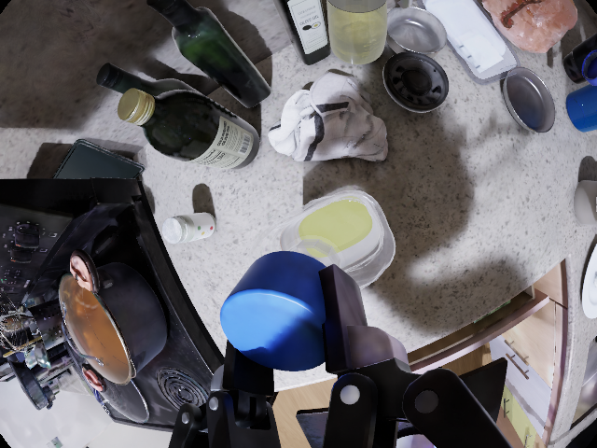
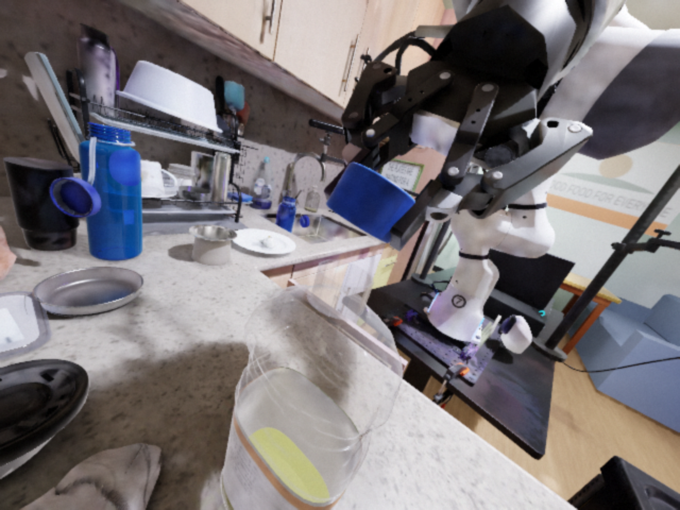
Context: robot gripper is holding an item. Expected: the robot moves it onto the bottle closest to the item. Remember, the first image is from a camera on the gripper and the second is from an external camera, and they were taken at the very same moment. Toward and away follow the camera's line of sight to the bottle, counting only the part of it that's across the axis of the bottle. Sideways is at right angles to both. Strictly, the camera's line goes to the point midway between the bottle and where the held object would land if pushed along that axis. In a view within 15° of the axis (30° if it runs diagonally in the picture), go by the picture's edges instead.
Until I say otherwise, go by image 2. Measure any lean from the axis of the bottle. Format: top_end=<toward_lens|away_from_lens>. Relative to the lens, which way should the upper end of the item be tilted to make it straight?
top_end=toward_lens
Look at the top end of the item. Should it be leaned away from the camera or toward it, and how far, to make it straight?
Toward the camera, 8 degrees
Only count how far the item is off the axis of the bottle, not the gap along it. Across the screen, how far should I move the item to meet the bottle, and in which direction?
2.4 mm to the right
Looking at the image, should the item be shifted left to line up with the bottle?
No
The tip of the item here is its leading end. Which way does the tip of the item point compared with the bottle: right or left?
Left
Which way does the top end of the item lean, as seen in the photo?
Right
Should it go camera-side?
No.
